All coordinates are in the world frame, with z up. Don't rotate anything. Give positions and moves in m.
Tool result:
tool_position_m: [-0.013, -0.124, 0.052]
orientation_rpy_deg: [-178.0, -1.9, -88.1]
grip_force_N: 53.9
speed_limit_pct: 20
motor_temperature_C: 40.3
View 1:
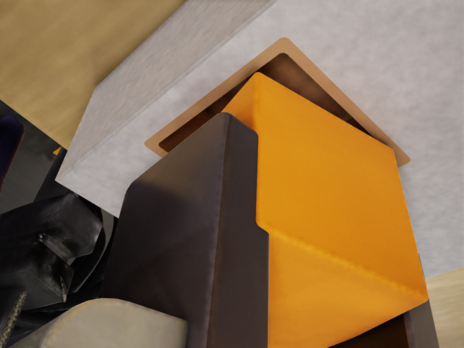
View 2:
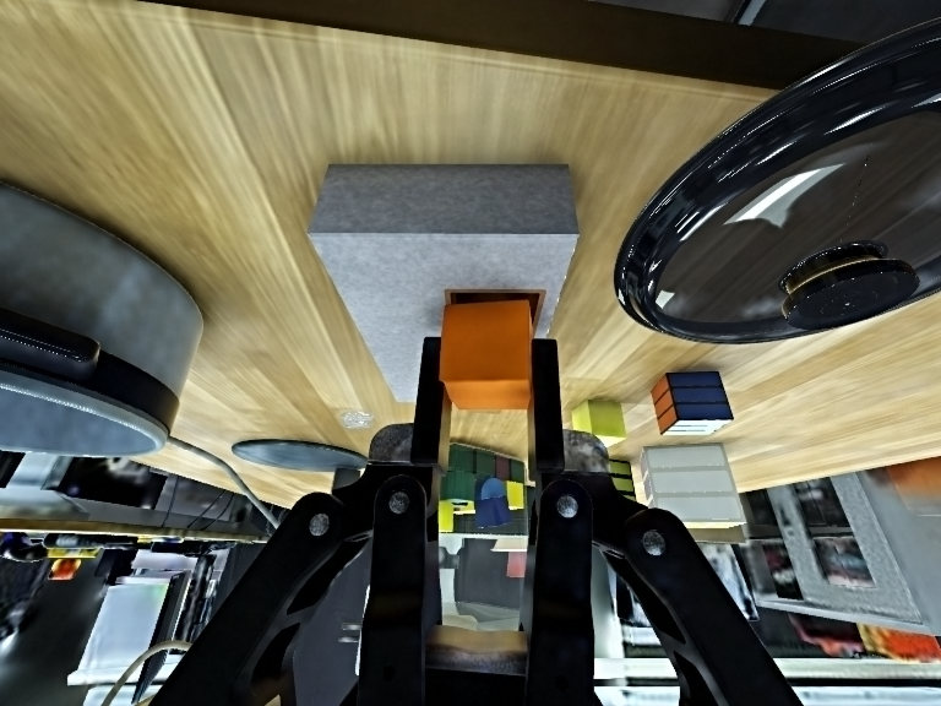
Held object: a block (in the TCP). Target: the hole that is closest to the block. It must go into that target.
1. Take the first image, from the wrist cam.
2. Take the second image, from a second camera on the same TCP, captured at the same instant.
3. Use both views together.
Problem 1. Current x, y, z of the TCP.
[-0.013, -0.124, 0.052]

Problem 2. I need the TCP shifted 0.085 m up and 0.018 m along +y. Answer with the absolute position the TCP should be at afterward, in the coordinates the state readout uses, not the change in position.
[-0.013, -0.106, 0.137]
